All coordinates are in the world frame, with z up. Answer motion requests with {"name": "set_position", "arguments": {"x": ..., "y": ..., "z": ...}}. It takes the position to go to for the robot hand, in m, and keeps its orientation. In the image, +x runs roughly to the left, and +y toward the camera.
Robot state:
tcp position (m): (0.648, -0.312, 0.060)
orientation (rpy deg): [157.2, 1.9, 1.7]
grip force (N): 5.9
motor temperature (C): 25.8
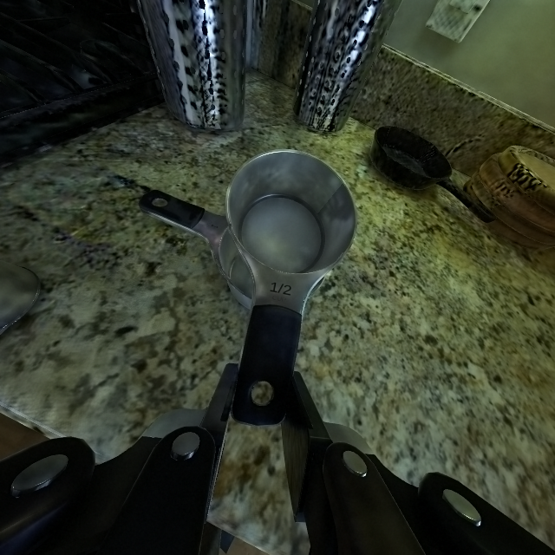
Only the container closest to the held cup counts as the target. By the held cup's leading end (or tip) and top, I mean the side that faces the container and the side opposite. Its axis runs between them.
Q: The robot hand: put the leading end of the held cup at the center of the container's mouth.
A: {"name": "set_position", "arguments": {"x": 0.649, "y": -0.306, "z": 0.048}}
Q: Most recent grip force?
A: 5.9 N
